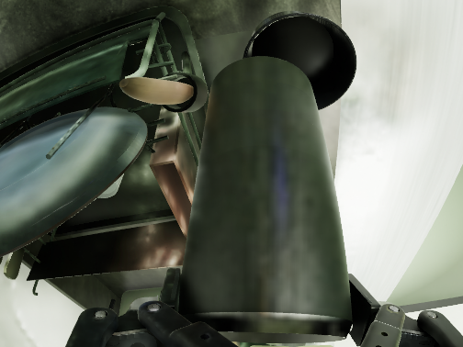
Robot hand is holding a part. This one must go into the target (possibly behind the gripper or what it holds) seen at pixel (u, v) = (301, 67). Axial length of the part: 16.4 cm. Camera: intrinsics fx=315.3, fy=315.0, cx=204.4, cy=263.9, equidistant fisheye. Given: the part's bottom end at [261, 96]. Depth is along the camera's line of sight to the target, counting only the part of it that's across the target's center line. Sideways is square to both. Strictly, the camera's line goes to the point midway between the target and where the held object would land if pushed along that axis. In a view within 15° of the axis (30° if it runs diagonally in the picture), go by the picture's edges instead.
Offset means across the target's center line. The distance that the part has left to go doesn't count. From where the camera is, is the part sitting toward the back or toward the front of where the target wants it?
back
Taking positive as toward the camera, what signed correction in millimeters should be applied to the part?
+1.3 mm
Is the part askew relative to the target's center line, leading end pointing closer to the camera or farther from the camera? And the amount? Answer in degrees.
Closer, 10°
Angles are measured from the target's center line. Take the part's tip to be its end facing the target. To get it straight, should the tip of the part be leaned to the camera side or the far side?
Lean it 10° to the far side.
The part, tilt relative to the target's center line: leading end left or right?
Right
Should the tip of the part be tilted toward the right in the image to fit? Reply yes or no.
no
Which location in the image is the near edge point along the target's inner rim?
[283, 18]
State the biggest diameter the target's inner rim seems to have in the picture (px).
108 px
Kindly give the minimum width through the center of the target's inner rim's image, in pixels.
95 px
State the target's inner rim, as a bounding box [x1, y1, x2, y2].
[245, 16, 353, 111]
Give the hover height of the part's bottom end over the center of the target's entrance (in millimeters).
22.2 mm
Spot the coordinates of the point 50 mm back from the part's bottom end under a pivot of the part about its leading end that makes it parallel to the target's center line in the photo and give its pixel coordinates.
[271, 138]
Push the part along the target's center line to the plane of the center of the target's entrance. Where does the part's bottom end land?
[258, 82]
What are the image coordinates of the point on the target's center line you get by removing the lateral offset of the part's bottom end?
[308, 80]
